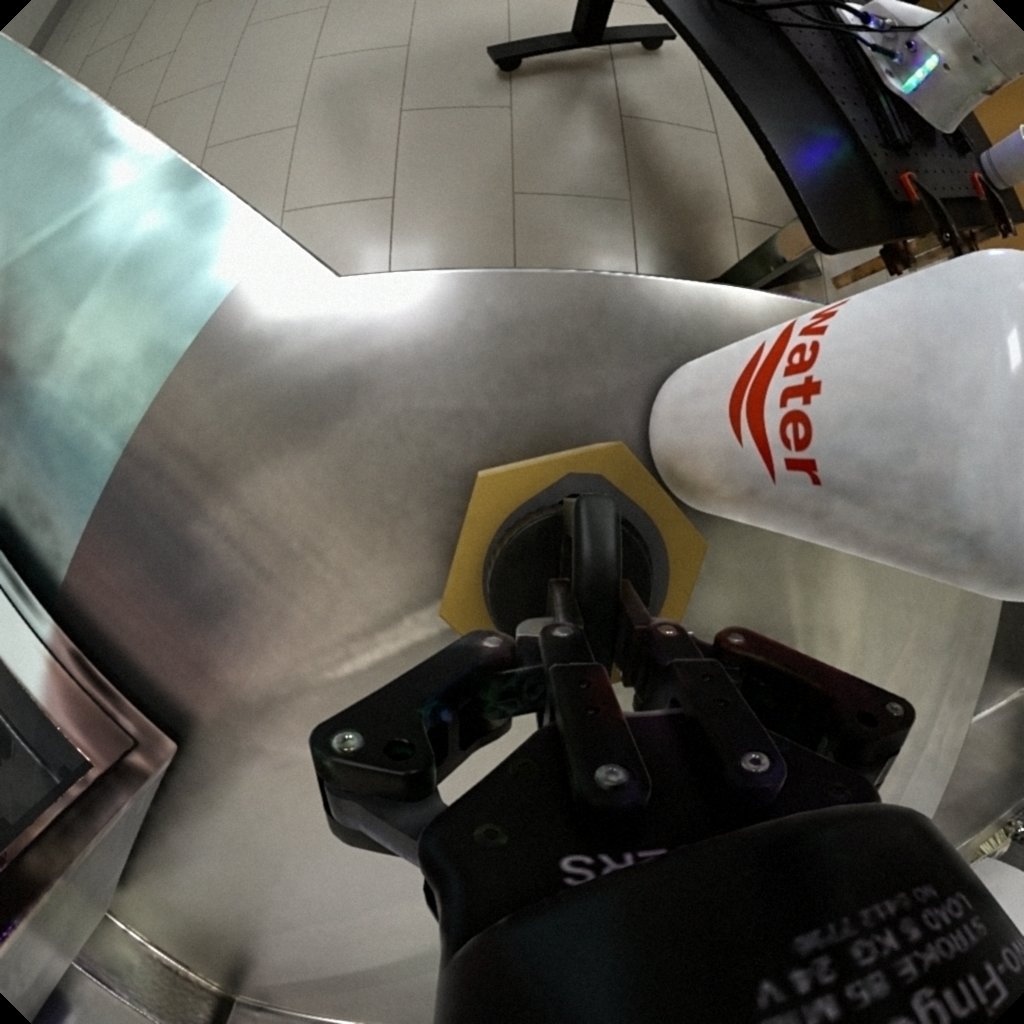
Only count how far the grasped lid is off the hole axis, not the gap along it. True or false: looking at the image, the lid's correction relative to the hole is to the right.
True

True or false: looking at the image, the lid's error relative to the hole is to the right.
False

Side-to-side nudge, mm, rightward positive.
6.8 mm

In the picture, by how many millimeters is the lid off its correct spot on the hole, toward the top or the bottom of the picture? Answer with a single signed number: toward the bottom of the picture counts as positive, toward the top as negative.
-1.0 mm

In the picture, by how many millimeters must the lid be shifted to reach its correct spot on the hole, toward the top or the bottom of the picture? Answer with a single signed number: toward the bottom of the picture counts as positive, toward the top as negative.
+1.0 mm

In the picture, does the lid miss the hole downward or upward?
It misses upward in the picture.
